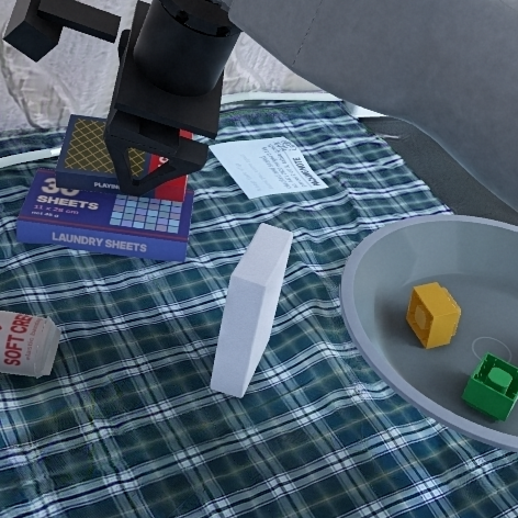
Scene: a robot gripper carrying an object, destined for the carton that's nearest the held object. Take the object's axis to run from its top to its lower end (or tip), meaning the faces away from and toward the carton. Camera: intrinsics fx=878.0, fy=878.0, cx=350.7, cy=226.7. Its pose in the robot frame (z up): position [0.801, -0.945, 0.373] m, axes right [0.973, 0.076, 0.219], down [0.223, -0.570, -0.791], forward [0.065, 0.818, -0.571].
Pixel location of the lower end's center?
(126, 166)

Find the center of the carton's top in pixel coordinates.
(110, 203)

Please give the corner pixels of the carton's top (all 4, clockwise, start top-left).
(37, 166), (195, 189), (188, 243), (15, 220)

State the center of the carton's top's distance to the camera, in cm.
65.5 cm

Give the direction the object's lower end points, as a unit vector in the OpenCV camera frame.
[-0.20, 0.63, 0.75]

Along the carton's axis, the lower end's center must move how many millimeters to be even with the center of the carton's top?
12 mm

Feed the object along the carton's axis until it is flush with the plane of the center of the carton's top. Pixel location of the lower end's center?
(125, 180)

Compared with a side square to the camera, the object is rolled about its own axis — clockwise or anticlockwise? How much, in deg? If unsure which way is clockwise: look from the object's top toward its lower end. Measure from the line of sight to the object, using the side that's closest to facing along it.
7.5° clockwise

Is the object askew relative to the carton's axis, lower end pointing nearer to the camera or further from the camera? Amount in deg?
13.4° further

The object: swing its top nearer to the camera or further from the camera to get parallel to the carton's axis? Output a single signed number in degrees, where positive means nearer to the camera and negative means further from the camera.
-13.4

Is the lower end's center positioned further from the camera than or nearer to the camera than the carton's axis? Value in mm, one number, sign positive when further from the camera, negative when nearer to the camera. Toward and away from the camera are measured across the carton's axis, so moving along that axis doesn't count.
32

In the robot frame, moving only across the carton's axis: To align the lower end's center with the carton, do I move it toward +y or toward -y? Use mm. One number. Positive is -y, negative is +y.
33

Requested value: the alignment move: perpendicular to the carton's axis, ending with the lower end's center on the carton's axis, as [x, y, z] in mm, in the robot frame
[-0.8, -32.9, 0.0]

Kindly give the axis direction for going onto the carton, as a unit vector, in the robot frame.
[0.00, 0.00, -1.00]

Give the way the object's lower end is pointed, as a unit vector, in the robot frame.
[-0.01, 0.24, -0.97]
